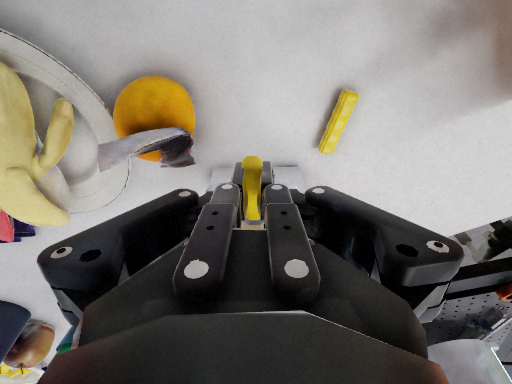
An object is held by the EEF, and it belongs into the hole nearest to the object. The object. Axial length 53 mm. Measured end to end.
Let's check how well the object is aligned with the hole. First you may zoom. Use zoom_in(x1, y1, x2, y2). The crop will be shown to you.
zoom_in(220, 140, 330, 250)
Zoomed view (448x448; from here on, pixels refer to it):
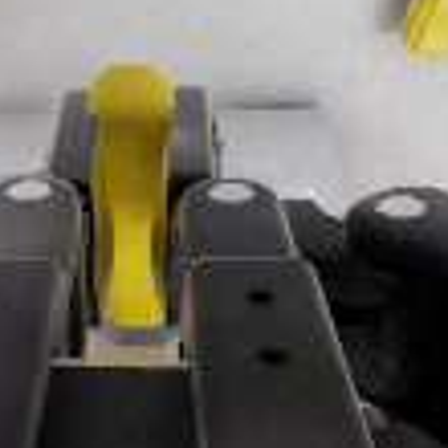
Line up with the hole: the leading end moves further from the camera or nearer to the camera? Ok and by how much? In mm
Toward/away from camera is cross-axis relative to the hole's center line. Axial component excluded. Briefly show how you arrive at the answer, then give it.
Leading end at (138, 302), hole at (139, 314)
Gap along the axis ≈ 1.1 mm
Pushed straight in, it lands at (138, 306)
Its miss has a component of 8.4 px further from the camera
Scale that way ≈ 3.93 px/mm
Offset = 8.4 / 3.93 = 2.1 mm
=> Nearer, 2.1 mm
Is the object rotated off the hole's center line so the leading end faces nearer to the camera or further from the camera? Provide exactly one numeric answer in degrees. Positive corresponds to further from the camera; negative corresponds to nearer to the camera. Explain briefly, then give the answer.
If it were straight, the object would be seen about 45° from end-on
It's seen about 36° from end-on
Its tail end leans 45 - 36 = 9° nearer to the camera, so its leading end points further from the camera
=> 9
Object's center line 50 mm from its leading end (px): (132, 100)
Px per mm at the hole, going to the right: 5.5
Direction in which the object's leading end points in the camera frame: [0.01, 0.66, 0.75]
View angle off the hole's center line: 44°
